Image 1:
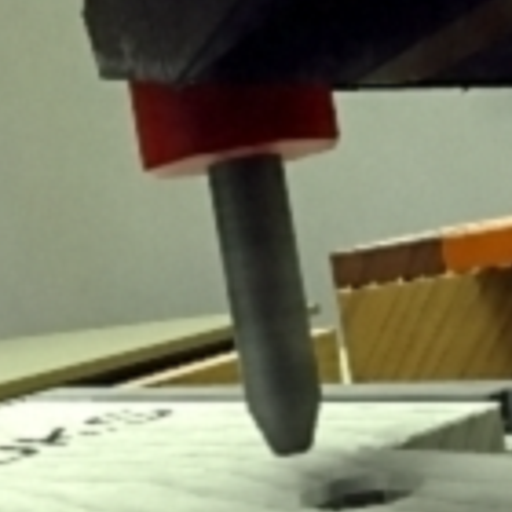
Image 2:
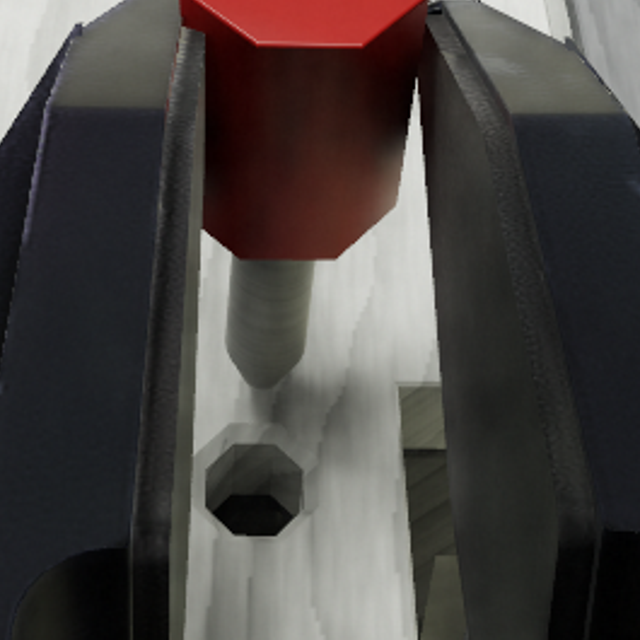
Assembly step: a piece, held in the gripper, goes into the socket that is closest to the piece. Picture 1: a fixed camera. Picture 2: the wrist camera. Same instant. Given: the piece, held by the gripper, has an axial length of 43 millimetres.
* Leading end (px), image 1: (293, 453)
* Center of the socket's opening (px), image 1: (362, 490)
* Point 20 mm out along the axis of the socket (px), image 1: (315, 215)
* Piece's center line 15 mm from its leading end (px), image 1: (261, 261)
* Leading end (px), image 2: (262, 373)
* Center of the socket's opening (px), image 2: (255, 481)
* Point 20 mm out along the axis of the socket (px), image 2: (266, 315)
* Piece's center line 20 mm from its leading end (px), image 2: (279, 199)
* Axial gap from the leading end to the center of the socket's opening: 2.3 mm
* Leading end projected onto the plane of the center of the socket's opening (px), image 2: (260, 390)
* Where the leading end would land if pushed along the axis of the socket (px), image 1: (298, 482)
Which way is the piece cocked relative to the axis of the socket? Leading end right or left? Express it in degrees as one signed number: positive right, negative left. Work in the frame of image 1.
0
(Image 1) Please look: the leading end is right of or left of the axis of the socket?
Left
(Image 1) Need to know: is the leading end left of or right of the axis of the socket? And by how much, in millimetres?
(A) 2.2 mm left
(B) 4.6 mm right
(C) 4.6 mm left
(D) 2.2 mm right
C
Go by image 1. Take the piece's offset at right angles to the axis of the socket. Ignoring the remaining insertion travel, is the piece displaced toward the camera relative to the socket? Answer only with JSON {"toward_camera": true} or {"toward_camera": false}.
{"toward_camera": false}
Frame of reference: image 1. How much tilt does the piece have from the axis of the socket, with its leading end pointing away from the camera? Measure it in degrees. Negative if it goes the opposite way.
-1
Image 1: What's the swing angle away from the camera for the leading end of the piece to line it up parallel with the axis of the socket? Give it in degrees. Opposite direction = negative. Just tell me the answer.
1
